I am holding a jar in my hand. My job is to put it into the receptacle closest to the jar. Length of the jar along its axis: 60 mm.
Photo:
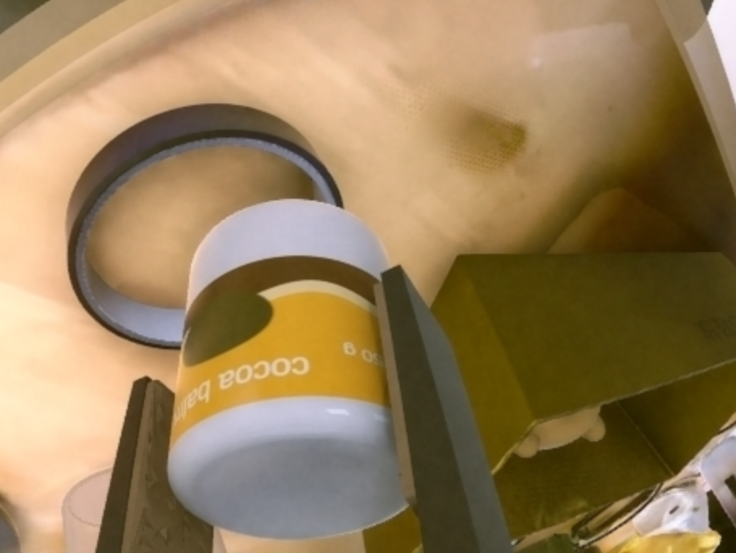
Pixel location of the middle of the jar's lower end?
x=290, y=277

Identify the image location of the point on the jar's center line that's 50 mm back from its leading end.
x=300, y=450

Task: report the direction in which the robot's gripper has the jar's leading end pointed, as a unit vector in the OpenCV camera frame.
[-0.04, -0.68, 0.73]

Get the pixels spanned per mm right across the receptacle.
3.6

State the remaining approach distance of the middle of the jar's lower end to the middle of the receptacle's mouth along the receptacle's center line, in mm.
21.4 mm

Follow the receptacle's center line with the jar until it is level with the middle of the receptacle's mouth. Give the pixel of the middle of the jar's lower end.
x=266, y=225

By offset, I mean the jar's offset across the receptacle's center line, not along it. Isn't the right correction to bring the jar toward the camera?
No

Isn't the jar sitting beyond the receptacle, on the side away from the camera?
No

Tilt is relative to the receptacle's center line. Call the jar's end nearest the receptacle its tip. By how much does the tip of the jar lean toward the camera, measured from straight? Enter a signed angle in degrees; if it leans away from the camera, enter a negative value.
-4°

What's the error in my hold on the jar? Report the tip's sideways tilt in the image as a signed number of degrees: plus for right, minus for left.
15°

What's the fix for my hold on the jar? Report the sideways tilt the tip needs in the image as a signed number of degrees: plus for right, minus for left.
-15°

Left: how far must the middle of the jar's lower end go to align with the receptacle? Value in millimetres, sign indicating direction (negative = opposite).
17.4

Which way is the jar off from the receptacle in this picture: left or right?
right

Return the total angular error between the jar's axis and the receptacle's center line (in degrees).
15°
